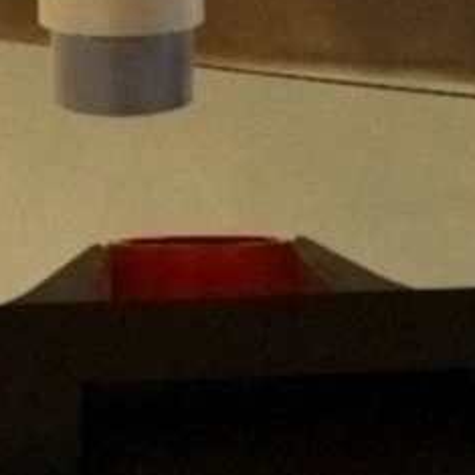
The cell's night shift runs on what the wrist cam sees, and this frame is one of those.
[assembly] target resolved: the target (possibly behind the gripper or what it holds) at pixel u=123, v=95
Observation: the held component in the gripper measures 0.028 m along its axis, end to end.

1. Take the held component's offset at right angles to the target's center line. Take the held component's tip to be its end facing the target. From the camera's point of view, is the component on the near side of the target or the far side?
The near side.
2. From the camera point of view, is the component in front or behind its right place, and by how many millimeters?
In front, 6.5 mm
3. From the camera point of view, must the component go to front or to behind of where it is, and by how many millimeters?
To behind, 6.5 mm
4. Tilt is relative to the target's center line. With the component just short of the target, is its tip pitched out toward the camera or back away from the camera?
Back away from the camera
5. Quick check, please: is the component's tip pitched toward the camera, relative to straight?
No
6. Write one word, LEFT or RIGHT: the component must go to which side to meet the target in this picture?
LEFT
